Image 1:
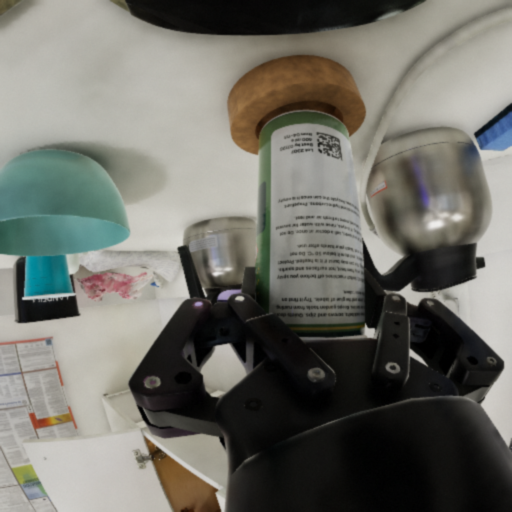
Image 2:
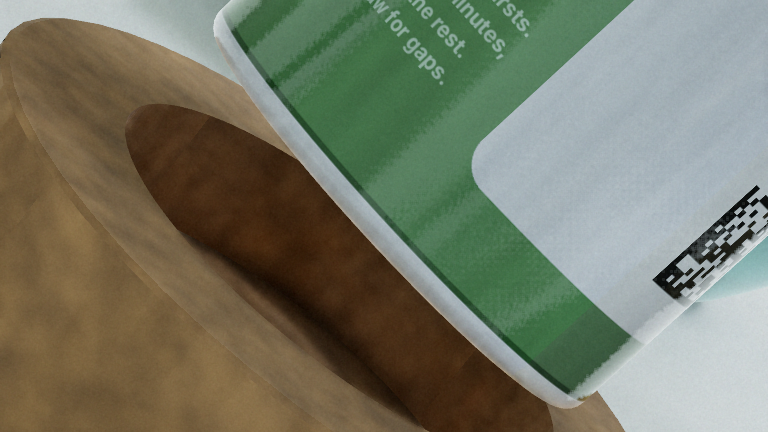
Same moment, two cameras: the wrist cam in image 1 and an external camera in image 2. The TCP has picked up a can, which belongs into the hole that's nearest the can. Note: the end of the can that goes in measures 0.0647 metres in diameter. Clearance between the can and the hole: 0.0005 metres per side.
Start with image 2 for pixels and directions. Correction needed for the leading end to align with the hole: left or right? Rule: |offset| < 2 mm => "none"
none
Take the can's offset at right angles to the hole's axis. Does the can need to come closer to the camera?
No.
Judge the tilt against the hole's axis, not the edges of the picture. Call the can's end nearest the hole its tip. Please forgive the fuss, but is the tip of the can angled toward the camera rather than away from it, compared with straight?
Yes
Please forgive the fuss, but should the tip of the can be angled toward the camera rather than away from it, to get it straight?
No
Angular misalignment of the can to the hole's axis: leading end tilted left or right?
Left
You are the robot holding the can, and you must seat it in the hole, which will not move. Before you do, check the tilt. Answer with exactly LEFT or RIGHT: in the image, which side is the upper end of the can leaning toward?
RIGHT
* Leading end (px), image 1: [304, 138]
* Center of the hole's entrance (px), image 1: [299, 127]
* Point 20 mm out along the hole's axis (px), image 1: [305, 150]
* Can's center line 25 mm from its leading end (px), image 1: [305, 167]
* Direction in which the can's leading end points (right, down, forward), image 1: [0.03, -0.98, 0.21]
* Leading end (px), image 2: [386, 220]
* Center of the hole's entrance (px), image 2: [343, 277]
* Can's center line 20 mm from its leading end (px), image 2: [507, 108]
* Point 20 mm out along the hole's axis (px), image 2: [442, 153]
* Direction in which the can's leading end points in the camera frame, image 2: [-0.73, 0.67, 0.10]
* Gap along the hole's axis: 9.4 mm
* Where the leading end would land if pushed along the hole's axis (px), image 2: [340, 277]
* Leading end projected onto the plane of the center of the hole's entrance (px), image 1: [301, 127]
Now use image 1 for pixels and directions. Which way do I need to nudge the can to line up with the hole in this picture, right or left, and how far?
Left, 1.1 mm
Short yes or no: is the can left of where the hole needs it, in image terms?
No
